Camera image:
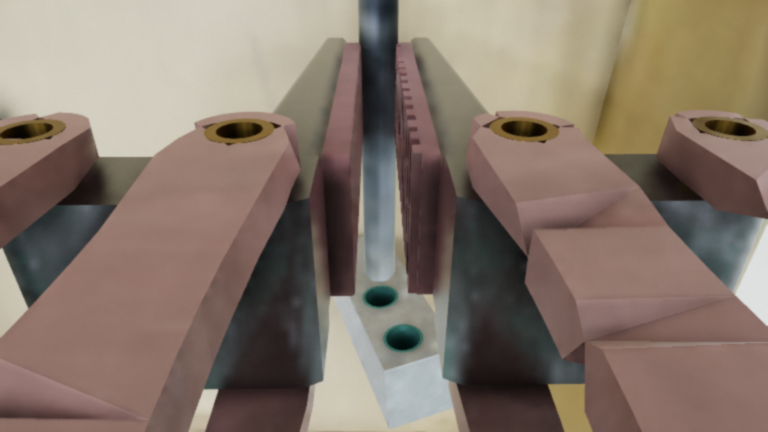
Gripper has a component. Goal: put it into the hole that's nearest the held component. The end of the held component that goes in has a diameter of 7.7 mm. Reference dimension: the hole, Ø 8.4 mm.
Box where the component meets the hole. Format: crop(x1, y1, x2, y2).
crop(280, 130, 500, 350)
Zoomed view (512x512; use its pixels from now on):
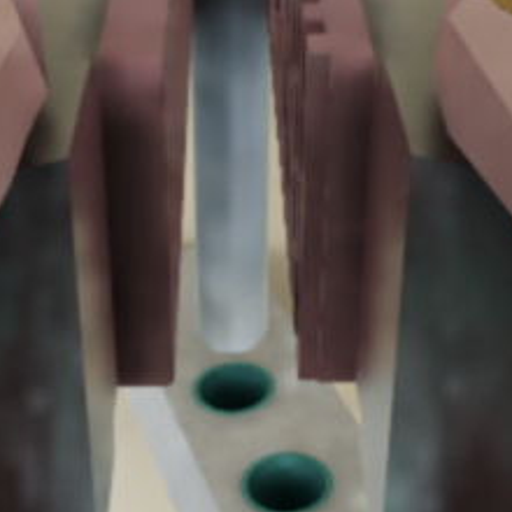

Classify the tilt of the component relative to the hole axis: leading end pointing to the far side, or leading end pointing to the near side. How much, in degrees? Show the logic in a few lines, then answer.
Leading end at (232, 335)
30 mm back along its center line: (230, 104)
If it were straight, that would be at (211, 93)
The difference has a component of 10.6 px to the near side
At about 4.35 px/mm, that's 10.6 / 4.35 = 2.4 mm
Its tail end leans asin(2.4 / 30) = 5° that way, so its leading end points to the far side
Final answer: Far side, 5°

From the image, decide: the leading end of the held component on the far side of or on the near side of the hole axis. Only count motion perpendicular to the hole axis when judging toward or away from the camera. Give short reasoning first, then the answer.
Leading end at (232, 335), hole at (233, 387)
Gap along the axis ≈ 10.1 mm
Pushed straight in, it lands at (238, 404)
Its miss has a component of 17.2 px to the near side
Scale that way ≈ 5.45 px/mm
Offset = 17.2 / 5.45 = 3.2 mm
Final answer: Near side

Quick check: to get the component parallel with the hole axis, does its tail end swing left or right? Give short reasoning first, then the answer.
Leading end at (232, 335)
30 mm back along its center line: (230, 104)
If it were straight, that would be at (211, 93)
The difference has a component of 18.2 px right
At about 10.07 px/mm, that's 18.2 / 10.07 = 1.8 mm
Its tail end leans asin(1.8 / 30) = 3° that way, so its leading end points left
Final answer: Left

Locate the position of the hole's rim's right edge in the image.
(269, 384)
